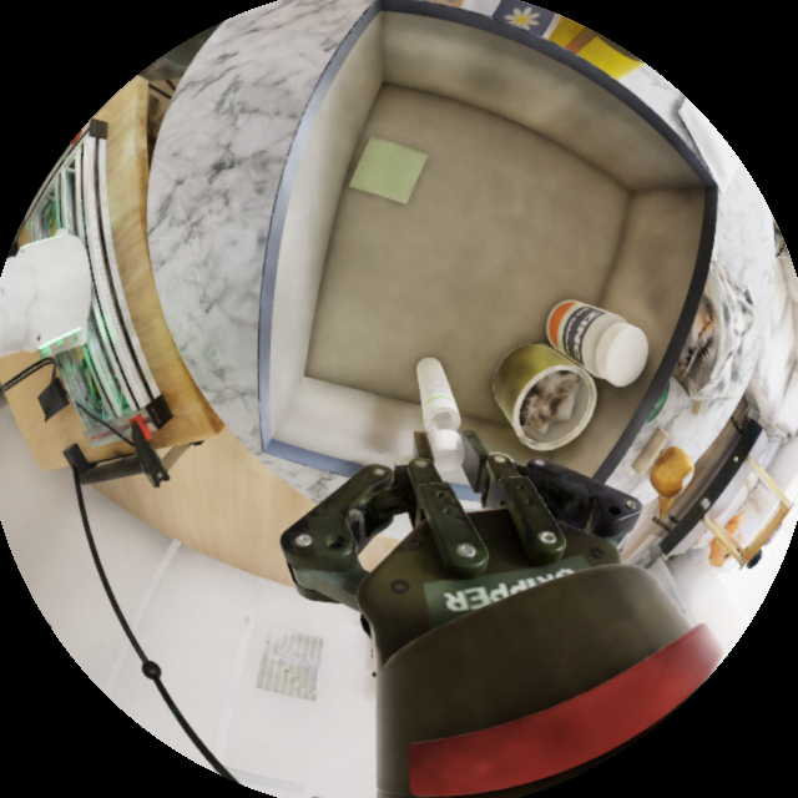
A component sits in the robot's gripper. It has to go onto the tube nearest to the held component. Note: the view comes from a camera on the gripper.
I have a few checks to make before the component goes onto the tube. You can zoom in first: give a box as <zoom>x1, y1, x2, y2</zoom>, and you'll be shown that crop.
<zoom>360, 370, 490, 500</zoom>
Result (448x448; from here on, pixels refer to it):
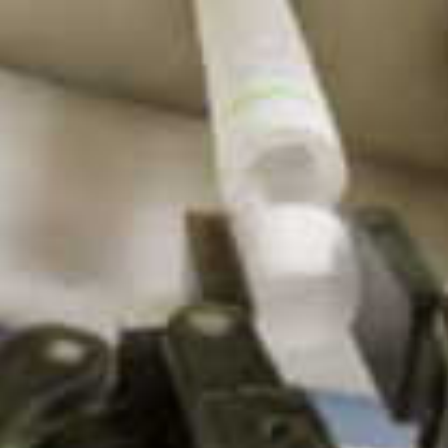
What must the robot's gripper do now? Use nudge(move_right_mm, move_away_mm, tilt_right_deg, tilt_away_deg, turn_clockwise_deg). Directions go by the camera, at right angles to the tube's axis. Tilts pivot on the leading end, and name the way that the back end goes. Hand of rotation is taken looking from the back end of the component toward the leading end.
nudge(3.1, -4.5, 3, -13, 0)
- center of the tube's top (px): [284, 180]
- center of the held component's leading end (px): [283, 250]
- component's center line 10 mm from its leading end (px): [289, 294]
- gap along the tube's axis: 15 mm
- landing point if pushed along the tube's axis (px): [272, 203]
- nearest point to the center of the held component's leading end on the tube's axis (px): [295, 225]
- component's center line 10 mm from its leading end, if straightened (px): [290, 285]
